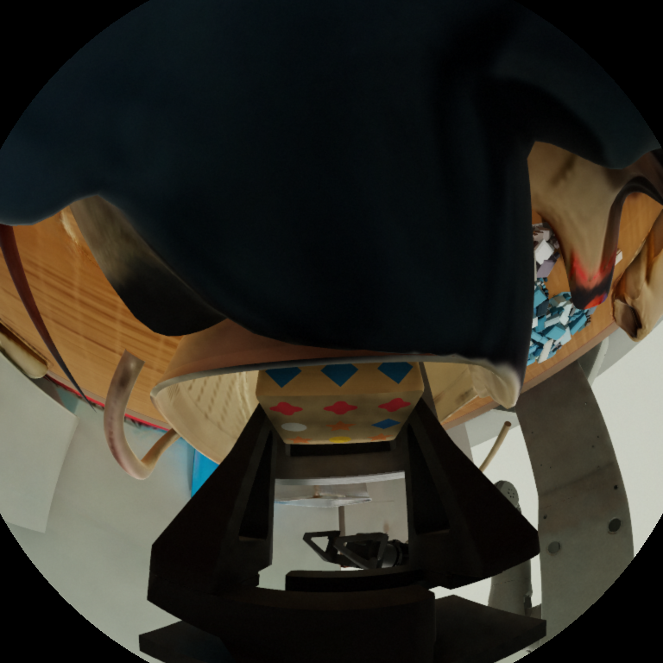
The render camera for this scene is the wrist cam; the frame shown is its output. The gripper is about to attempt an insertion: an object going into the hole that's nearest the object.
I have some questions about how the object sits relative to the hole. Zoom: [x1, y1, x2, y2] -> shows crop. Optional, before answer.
[210, 270, 430, 490]
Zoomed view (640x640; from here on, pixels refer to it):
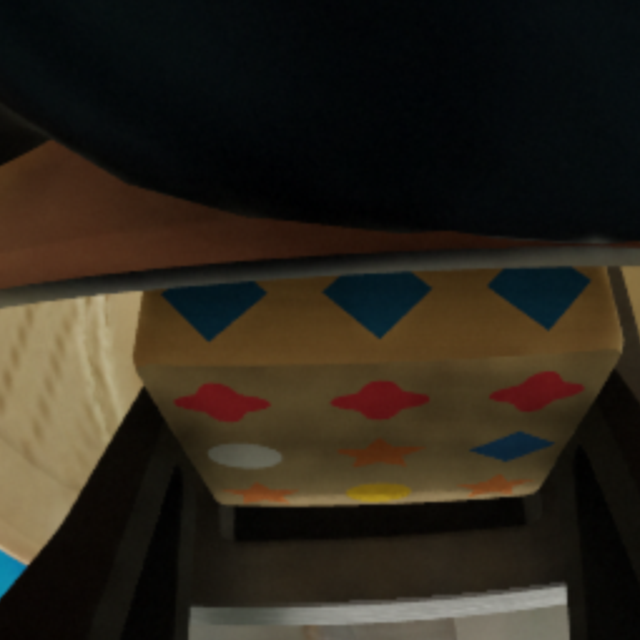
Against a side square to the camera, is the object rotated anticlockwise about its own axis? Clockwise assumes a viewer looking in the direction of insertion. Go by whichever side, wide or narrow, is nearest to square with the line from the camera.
yes
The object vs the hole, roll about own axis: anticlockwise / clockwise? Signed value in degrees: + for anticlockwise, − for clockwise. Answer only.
-1
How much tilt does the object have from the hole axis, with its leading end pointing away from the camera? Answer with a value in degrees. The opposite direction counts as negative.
0
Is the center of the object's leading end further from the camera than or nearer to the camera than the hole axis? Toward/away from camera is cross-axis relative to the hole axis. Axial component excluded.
further
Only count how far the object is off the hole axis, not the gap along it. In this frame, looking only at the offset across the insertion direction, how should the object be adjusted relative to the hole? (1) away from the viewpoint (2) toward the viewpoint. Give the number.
2
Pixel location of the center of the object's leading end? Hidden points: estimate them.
(372, 364)
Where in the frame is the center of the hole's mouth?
(373, 391)
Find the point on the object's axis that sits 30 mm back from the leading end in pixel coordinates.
(372, 278)
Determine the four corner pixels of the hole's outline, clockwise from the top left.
(230, 272), (500, 258), (544, 522), (218, 541)
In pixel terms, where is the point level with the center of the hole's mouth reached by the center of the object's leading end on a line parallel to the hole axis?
(373, 376)
